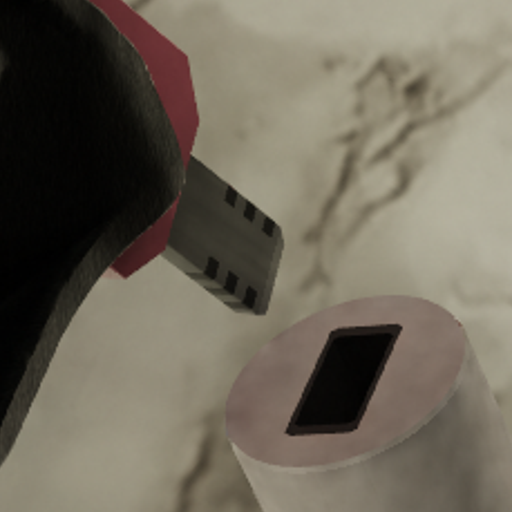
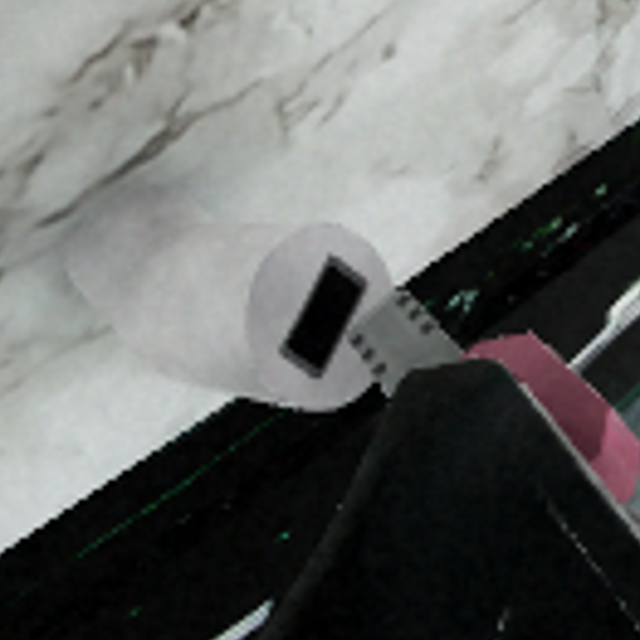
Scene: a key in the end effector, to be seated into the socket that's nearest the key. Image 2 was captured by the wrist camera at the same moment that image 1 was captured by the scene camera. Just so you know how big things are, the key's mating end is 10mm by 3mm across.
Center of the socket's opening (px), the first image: (343, 379)
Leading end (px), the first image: (271, 279)
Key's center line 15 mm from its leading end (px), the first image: (200, 224)
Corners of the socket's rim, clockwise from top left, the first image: (334, 336), (394, 332), (353, 423), (293, 426)
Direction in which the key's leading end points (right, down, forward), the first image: [0.47, 0.38, 0.80]
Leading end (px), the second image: (373, 311)
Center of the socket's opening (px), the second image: (325, 317)
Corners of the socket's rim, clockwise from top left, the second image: (329, 262), (362, 288), (320, 371), (285, 347)
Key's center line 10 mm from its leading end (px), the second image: (400, 344)
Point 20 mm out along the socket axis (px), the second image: (415, 325)
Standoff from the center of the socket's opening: 14.2 mm
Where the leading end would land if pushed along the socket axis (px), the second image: (310, 306)
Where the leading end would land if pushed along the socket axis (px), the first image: (318, 380)
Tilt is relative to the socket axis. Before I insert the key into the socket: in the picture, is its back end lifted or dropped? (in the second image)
Dropped
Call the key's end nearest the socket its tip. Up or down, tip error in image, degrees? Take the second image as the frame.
Up 23°
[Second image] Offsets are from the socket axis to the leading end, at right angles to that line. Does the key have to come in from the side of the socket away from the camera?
No
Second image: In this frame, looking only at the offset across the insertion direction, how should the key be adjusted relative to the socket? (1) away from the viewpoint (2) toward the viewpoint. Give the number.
1
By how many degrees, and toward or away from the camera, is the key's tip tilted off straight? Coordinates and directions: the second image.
14 degrees, away from the camera.
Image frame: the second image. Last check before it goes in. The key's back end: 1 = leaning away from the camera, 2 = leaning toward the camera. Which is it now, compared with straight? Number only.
2
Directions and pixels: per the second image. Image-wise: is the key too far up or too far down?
Too far up
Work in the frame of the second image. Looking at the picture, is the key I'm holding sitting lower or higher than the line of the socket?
higher
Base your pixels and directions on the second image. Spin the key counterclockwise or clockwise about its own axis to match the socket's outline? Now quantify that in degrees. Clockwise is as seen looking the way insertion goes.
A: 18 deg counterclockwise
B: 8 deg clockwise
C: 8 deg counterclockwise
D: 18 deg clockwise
C
